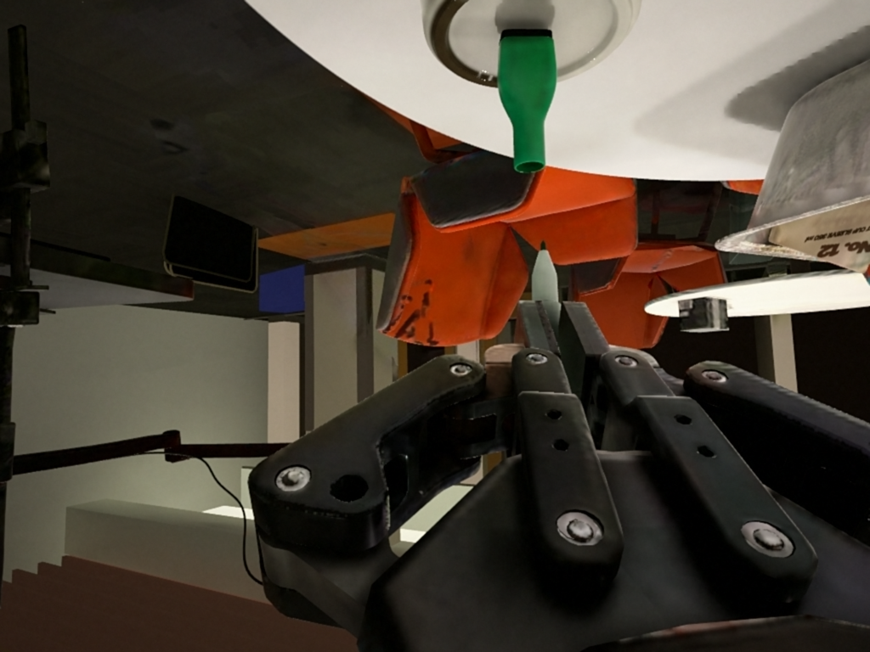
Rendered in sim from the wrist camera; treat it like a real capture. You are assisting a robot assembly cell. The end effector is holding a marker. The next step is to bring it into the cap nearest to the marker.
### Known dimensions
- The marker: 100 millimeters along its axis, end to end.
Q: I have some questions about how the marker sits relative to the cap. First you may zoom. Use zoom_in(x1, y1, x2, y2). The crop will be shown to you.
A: zoom_in(470, 140, 670, 340)
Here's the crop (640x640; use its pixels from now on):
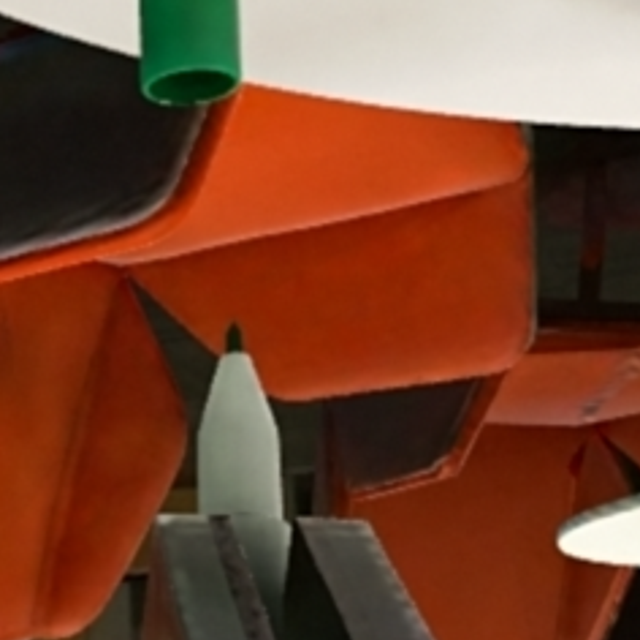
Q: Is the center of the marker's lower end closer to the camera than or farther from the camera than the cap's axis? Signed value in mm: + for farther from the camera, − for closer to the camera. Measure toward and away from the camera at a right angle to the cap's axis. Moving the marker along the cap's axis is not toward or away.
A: +5
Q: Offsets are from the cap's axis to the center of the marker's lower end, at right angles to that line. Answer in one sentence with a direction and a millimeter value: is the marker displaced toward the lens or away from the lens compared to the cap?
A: It is displaced 5 mm away from the lens.
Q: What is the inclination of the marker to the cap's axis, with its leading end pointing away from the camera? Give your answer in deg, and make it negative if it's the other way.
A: +14
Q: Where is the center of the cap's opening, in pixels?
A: [191, 86]
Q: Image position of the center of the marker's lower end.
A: [233, 317]
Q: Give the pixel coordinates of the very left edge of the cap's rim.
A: [147, 90]
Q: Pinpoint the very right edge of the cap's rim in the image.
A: [236, 82]
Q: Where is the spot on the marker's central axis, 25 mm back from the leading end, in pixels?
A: [240, 532]
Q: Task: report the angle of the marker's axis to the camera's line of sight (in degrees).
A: 62 degrees
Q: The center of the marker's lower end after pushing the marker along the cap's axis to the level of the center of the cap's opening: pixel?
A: [225, 102]
